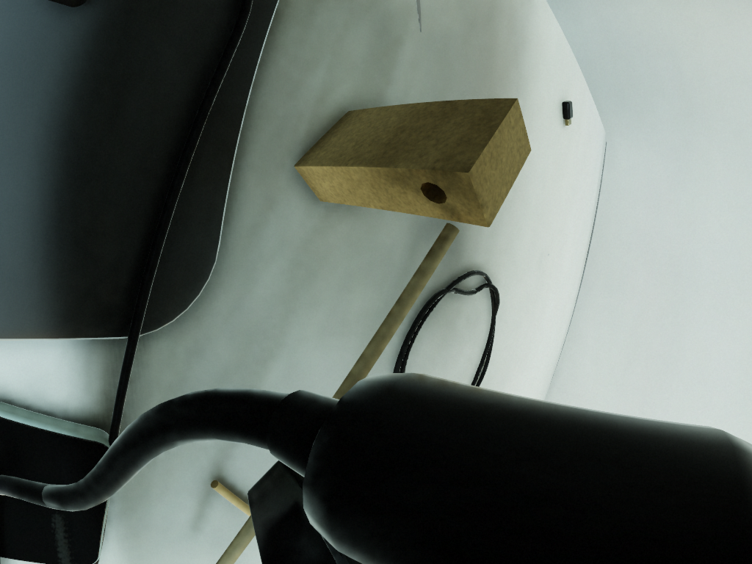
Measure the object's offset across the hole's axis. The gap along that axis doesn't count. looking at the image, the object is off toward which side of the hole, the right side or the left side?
the right side

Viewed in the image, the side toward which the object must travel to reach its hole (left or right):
Left

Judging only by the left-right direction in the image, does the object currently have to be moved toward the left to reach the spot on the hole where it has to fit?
Yes

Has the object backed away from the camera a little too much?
Yes

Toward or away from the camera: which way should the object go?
Toward the camera

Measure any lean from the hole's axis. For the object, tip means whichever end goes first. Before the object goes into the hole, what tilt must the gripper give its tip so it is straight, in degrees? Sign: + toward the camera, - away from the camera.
-15°
